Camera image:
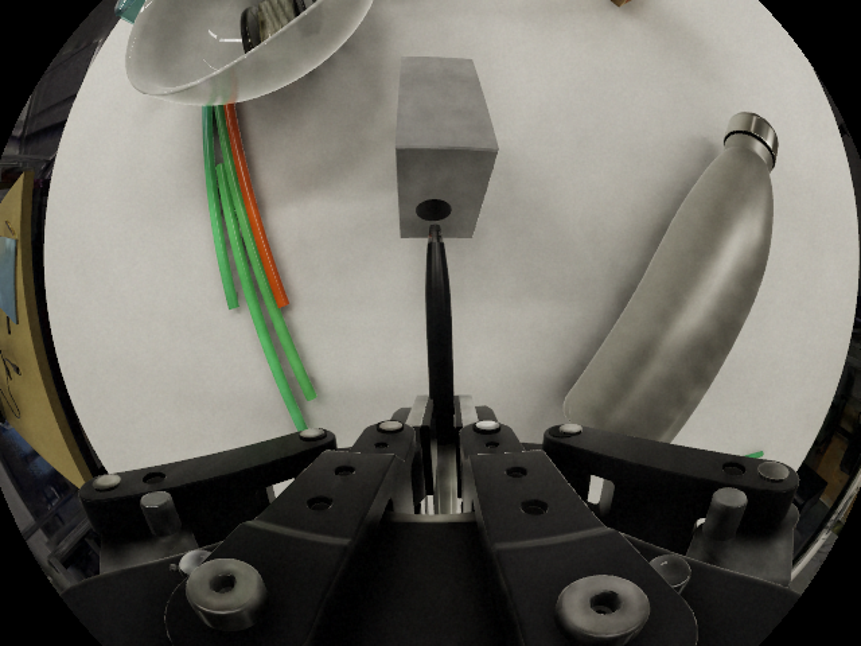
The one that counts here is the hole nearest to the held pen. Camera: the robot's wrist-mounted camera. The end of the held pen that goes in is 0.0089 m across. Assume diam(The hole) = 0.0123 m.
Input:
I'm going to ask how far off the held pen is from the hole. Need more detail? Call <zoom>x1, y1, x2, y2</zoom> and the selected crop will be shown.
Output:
<zoom>360, 180, 500, 320</zoom>
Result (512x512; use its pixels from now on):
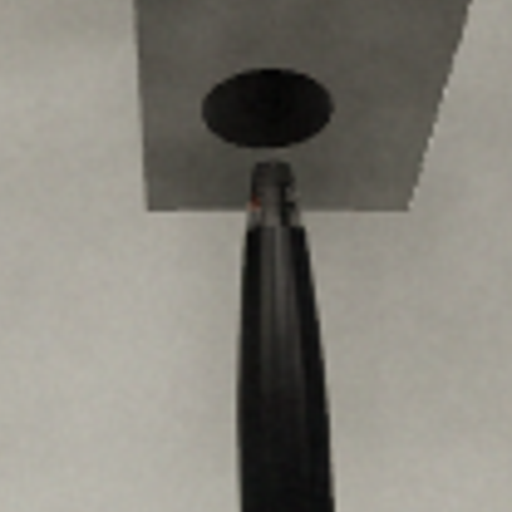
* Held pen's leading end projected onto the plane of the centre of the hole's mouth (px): (270,135)
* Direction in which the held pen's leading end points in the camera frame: [-0.04, -1.00, -0.06]
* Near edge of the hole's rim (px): (265,68)
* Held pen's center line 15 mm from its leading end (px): (278,317)
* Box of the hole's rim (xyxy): [201, 69, 333, 148]

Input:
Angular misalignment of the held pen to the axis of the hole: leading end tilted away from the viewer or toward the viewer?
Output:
Toward
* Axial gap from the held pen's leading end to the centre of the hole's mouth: 3.2 mm

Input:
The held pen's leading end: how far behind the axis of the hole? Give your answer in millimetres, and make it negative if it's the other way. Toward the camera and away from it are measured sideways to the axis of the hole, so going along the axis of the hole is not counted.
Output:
4.0
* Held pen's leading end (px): (272,162)
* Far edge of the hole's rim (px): (269,148)
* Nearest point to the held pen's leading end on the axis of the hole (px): (269,137)
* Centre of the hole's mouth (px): (267,110)
